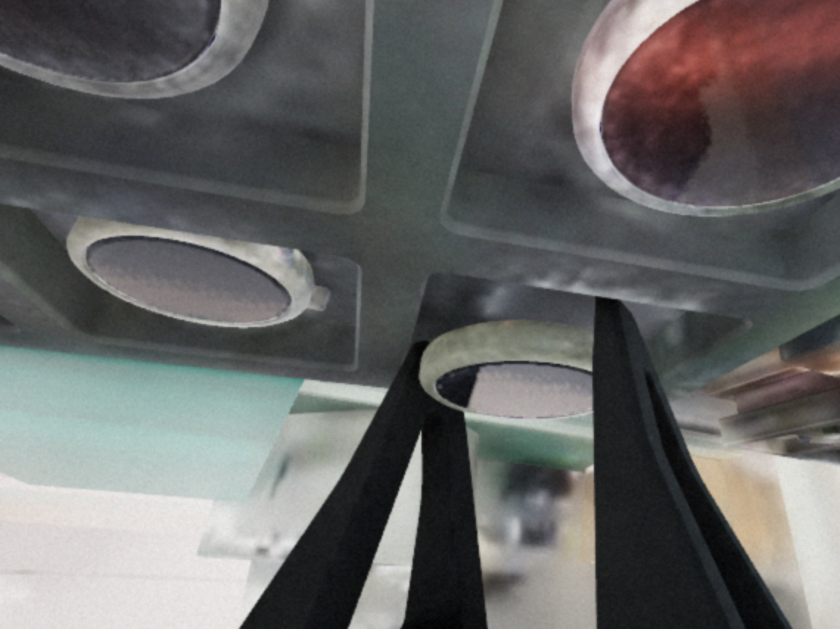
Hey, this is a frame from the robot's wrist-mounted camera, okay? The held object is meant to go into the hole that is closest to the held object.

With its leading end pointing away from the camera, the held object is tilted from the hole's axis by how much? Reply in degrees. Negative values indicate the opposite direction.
1
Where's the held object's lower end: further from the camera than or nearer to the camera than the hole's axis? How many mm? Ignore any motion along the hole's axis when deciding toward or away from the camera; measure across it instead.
nearer, 3 mm
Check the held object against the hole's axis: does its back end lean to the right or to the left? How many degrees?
right, 1°
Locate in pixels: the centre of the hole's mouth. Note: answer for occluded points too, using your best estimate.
(551, 354)
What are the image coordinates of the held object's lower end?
(524, 357)
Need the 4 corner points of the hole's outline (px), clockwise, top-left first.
(427, 270), (760, 322), (625, 403), (399, 377)
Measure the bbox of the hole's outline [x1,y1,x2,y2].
[399, 270, 760, 403]
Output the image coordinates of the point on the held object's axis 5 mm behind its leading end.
(523, 378)
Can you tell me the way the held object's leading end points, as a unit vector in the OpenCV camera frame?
[0.03, -0.82, 0.57]
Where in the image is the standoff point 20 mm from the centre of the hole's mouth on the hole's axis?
(552, 445)
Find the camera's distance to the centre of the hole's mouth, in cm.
12.6 cm
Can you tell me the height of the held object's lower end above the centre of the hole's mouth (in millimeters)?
2 mm
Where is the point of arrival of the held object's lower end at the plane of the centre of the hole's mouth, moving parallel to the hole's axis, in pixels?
(524, 348)
